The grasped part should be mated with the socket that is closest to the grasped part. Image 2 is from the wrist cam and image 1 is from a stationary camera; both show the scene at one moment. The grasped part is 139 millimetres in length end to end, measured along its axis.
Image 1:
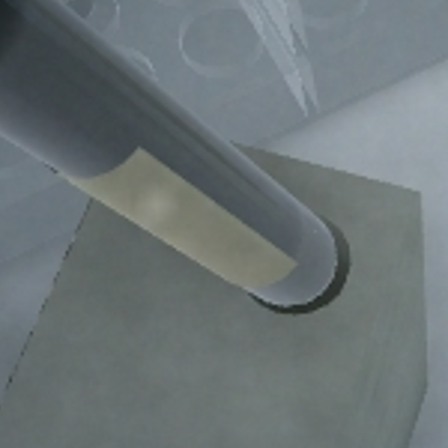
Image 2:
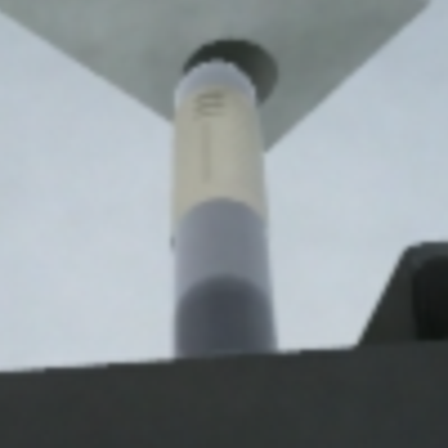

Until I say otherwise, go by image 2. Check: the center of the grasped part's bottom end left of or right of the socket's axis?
Left
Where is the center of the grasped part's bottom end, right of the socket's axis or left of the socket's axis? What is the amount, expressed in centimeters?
Left, 0.19 cm
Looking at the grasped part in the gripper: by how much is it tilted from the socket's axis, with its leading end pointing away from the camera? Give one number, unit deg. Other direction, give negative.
+17
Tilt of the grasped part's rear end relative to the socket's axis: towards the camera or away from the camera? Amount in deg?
Towards, 17°
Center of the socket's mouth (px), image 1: x=295, y=260
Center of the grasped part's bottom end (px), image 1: x=298, y=264
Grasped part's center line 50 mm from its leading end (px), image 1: x=47, y=81
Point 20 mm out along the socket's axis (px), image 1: x=275, y=170
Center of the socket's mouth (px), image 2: x=230, y=78
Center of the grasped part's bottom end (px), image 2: x=215, y=93
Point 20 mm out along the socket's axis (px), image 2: x=238, y=184
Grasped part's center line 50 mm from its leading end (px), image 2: x=222, y=269
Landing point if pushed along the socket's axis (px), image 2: x=214, y=77
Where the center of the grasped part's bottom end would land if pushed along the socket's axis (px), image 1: x=301, y=276
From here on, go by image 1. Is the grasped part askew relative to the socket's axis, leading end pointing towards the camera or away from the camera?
Away
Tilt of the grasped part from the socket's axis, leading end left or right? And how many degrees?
Right, 16°
